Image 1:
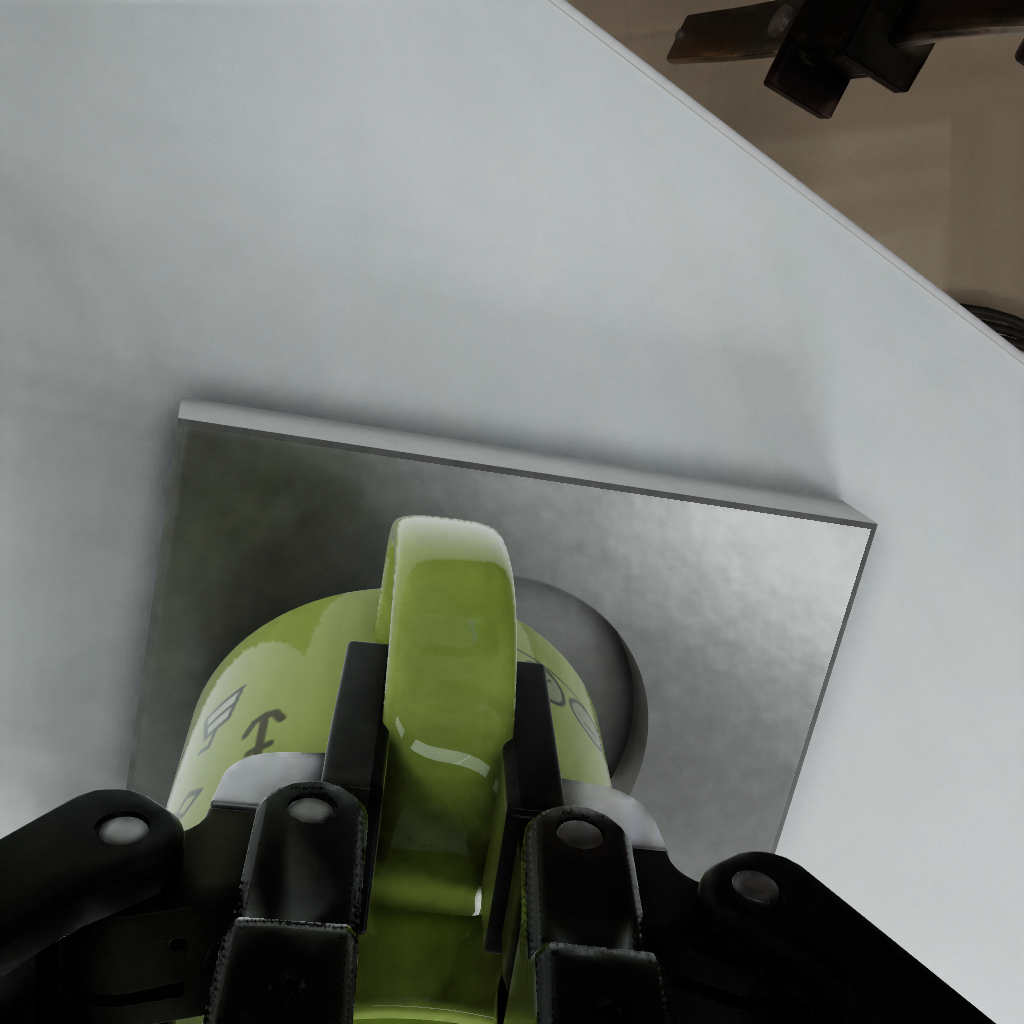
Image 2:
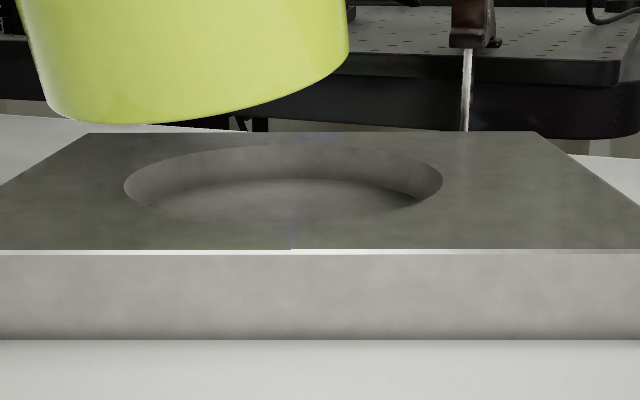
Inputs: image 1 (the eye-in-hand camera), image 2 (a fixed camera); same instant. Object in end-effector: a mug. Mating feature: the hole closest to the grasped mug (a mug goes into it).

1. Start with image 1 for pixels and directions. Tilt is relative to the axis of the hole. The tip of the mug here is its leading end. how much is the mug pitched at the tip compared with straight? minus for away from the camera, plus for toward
+7.3°

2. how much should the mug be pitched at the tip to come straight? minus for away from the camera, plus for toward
-7.3°

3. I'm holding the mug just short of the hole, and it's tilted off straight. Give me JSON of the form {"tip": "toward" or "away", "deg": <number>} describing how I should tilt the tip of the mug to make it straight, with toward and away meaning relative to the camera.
{"tip": "away", "deg": 7.3}

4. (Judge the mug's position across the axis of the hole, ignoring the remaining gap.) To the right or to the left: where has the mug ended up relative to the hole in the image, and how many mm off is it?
To the left, 16 mm

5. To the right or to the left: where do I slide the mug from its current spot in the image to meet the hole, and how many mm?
To the right, 16 mm

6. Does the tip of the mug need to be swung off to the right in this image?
No.

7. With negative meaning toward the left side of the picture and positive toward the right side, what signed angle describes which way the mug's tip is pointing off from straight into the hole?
+11.1°

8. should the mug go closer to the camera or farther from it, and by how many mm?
farther from the camera, 20 mm

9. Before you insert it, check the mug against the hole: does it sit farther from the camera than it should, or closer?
Closer

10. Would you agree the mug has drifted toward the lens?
Yes
